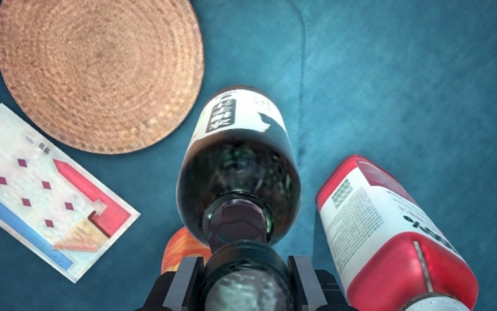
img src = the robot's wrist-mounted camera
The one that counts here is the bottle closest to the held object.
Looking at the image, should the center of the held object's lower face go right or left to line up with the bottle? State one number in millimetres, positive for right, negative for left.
-3
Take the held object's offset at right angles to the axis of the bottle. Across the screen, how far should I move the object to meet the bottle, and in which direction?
3 mm to the left
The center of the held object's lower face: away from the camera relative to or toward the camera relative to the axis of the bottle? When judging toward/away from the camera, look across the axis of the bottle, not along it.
Toward
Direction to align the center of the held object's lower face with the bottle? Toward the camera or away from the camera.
Away
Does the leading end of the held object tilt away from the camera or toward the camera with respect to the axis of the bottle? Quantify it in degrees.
9.2° away
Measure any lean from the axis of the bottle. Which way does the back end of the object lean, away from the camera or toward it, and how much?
Toward the camera, 9.2 degrees.
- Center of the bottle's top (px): (237, 245)
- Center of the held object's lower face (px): (245, 280)
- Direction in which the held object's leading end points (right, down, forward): [-0.01, -0.16, 0.99]
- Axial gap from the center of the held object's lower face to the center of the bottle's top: 31 mm
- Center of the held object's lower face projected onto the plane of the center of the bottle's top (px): (245, 235)
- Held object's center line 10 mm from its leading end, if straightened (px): (245, 299)
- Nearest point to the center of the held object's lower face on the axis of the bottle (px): (236, 292)
